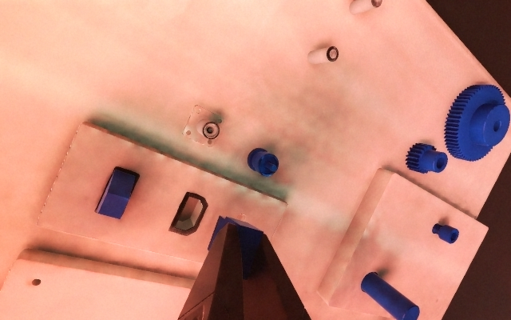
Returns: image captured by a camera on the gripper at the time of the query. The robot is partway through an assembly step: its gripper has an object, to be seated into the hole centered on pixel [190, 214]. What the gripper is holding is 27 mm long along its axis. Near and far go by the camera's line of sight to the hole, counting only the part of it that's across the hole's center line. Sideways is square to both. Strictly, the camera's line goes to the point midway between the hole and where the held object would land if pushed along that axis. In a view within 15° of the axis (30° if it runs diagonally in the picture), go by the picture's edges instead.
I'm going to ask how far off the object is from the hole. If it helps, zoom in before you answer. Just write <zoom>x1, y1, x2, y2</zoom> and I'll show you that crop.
<zoom>170, 190, 290, 310</zoom>
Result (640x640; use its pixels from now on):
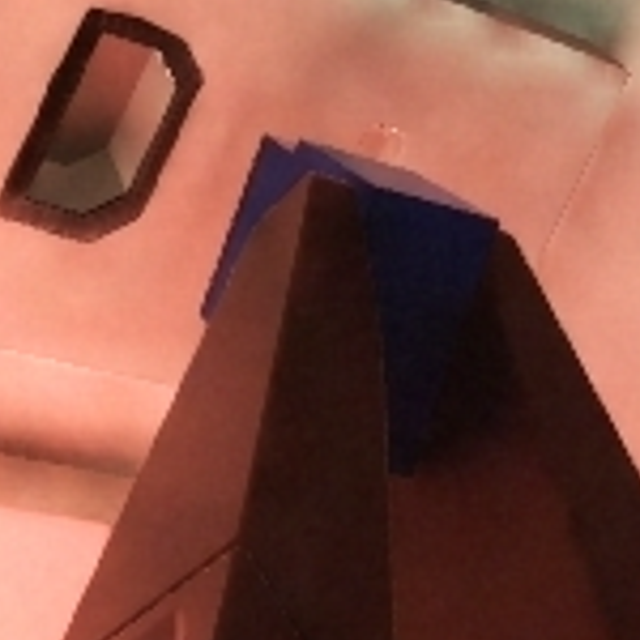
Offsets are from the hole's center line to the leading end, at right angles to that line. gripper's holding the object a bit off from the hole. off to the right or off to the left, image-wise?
to the right
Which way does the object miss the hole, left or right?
right
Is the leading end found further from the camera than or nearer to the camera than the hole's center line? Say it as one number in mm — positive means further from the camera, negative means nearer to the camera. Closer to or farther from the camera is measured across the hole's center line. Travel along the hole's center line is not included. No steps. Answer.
10.3
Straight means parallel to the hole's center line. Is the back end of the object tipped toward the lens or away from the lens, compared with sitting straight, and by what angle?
Toward the lens, 7.2°
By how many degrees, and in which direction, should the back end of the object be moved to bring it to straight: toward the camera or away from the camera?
7.2°, away from the camera
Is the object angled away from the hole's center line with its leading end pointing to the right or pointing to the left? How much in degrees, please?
8.5° left
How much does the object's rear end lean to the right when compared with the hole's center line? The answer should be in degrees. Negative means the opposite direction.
8.5
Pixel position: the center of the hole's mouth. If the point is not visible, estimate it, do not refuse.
[108, 130]
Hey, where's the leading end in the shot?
[272, 234]
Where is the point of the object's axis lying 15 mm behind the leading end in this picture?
[335, 285]
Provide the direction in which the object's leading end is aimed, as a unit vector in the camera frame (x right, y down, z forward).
[-0.46, -0.05, 0.88]
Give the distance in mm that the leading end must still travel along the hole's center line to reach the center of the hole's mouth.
15.3 mm
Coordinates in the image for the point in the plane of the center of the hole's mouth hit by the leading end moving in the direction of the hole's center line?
[232, 165]
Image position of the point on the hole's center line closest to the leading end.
[138, 198]
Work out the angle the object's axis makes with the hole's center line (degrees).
11.1
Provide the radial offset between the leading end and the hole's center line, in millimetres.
13.8
